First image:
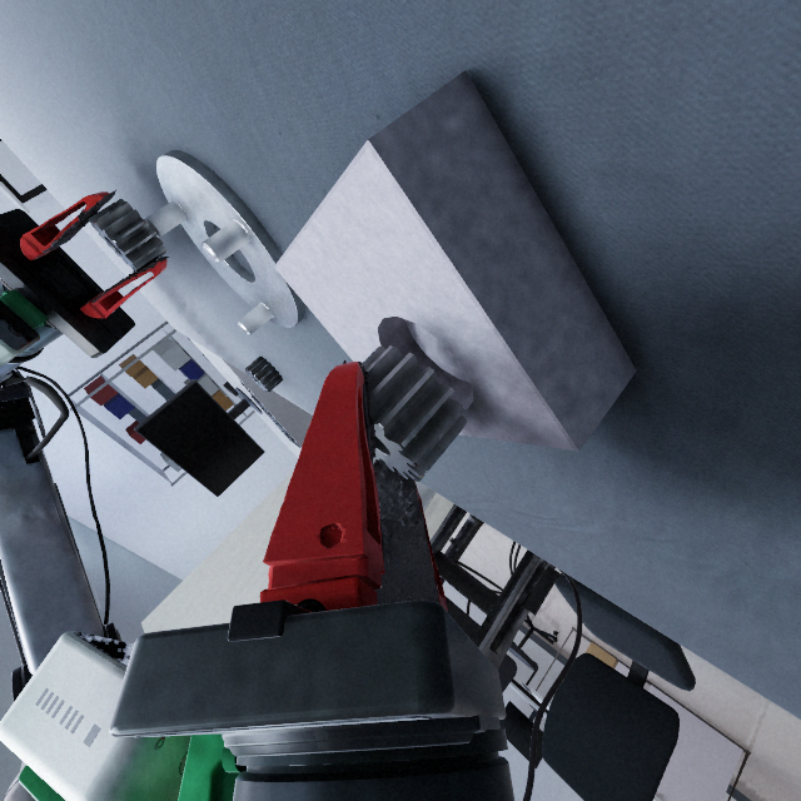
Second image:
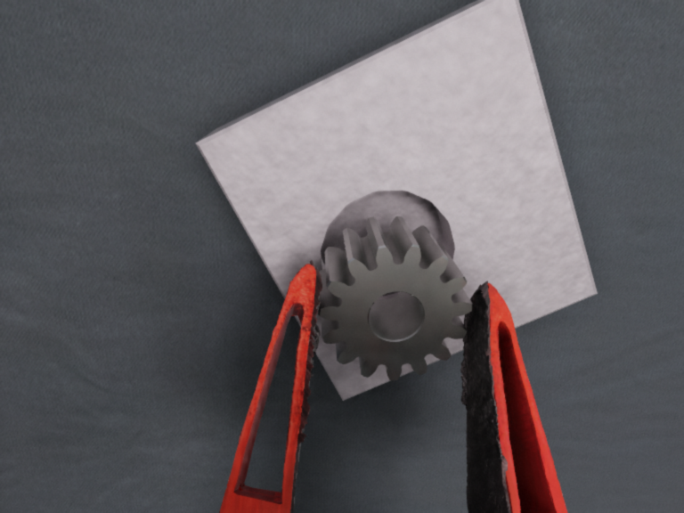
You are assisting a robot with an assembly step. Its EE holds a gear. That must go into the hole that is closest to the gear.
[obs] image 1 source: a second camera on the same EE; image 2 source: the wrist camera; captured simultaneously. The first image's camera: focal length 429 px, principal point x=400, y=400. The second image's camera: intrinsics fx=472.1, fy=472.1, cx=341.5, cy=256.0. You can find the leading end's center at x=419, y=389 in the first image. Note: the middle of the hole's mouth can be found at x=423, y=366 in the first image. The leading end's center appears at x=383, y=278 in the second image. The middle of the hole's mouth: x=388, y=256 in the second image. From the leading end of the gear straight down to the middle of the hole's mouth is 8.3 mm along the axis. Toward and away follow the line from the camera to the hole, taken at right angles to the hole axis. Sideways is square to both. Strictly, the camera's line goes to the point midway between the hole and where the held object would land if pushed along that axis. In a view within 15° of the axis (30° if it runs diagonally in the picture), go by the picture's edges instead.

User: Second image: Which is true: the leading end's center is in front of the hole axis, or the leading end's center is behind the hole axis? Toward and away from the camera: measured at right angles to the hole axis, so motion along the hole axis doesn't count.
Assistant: behind
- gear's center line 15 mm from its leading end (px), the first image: x=392, y=418
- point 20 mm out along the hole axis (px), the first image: x=387, y=403
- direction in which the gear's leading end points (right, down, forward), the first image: [0.64, -0.70, 0.32]
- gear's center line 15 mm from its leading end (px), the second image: x=390, y=299
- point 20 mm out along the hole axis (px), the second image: x=399, y=281
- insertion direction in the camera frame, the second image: [-0.07, -0.37, 0.93]
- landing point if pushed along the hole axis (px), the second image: x=379, y=268
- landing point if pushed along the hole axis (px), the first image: x=433, y=374
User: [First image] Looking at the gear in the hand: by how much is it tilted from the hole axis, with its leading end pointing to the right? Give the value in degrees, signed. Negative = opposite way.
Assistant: -1.1
